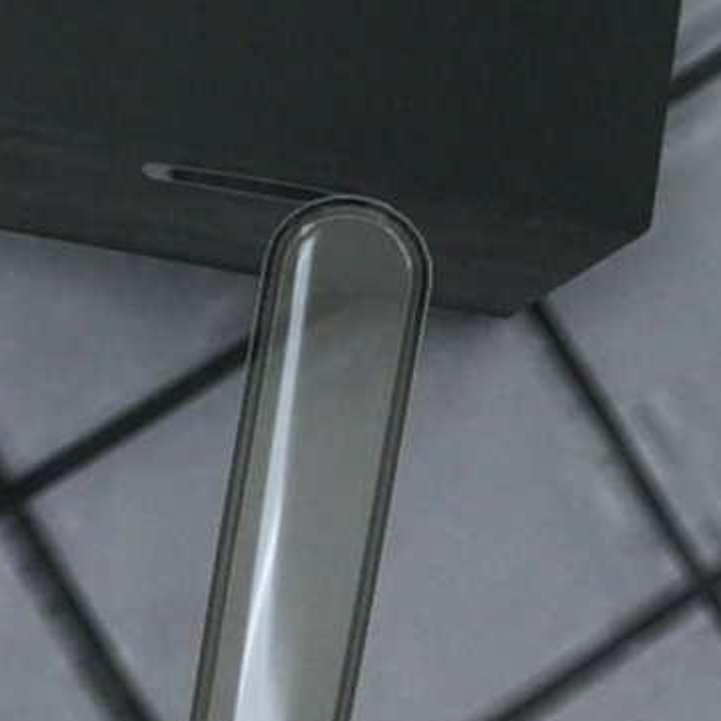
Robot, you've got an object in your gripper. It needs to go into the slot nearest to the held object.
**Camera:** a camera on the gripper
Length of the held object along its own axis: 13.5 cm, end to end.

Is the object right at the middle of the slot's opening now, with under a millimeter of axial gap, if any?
Yes
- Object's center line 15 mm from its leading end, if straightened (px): [322, 434]
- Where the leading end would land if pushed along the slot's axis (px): [361, 190]
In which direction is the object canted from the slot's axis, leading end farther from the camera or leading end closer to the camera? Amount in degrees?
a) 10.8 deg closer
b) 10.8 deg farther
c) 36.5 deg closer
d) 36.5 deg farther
a
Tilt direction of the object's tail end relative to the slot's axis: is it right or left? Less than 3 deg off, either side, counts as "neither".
neither
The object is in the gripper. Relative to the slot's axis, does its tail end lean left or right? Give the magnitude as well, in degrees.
0.2 deg left
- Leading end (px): [360, 197]
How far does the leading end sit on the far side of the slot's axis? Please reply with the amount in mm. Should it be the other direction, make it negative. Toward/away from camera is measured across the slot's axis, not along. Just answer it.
-3.8
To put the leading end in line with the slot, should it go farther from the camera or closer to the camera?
Farther
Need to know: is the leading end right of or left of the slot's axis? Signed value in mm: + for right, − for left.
5.9
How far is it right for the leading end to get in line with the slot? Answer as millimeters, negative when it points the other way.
-5.9
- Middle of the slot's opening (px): [267, 189]
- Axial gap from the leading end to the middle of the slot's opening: 0.4 mm
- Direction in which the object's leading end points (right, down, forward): [0.16, -0.98, -0.06]
